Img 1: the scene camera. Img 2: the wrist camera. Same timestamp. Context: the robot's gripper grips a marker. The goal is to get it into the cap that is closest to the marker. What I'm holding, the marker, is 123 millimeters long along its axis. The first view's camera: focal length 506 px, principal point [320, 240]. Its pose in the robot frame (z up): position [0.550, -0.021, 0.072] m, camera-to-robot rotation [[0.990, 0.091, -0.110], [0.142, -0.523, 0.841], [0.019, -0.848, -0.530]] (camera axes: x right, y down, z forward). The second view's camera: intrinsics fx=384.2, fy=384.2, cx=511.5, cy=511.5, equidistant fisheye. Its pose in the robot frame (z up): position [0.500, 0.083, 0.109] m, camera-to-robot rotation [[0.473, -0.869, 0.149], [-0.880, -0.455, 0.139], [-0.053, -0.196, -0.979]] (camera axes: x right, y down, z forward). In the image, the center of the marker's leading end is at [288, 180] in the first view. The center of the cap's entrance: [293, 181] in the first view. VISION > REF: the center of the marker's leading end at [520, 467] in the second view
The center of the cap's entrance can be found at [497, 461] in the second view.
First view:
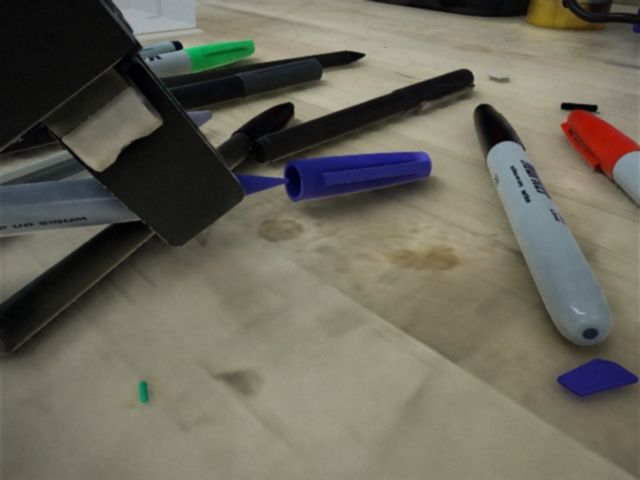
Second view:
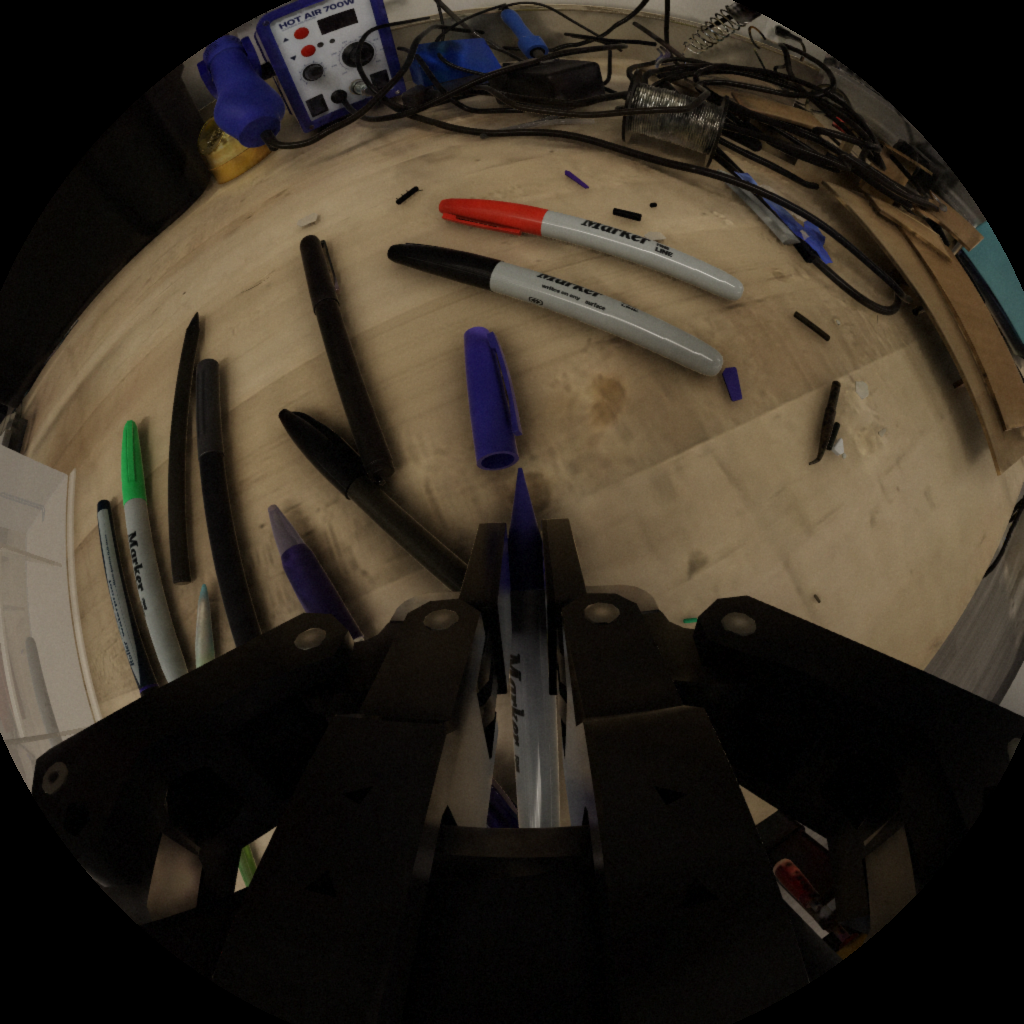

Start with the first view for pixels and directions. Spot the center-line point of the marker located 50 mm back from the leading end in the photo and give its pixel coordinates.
[85, 202]

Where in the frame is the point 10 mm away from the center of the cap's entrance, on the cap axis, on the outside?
[260, 185]

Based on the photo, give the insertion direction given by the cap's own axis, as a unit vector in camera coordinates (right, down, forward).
[0.86, -0.17, 0.48]

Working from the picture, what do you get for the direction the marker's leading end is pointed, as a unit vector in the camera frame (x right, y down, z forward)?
[0.92, -0.14, 0.37]

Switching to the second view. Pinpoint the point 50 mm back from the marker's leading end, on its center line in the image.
[531, 663]

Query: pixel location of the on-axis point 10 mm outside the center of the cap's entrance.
[503, 494]

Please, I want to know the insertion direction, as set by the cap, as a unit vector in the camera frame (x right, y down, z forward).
[-0.16, -0.94, 0.30]

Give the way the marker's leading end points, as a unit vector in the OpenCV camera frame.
[-0.05, -0.97, 0.26]

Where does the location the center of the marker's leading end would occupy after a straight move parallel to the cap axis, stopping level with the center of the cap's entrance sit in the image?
[517, 452]

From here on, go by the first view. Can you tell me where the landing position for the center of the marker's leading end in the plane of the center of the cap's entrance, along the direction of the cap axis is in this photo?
[303, 178]

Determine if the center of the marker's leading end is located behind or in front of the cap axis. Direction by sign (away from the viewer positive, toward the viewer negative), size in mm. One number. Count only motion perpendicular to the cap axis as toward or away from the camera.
-6

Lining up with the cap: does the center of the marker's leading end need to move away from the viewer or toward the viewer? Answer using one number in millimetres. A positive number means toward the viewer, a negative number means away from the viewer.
-6

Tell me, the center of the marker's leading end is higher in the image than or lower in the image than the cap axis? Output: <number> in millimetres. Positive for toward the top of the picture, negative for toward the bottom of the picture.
0

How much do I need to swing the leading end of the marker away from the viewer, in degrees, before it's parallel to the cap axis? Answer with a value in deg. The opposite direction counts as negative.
7

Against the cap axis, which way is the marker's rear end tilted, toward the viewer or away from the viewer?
Away

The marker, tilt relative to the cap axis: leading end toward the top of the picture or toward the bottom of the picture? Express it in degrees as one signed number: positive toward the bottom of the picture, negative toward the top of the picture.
1
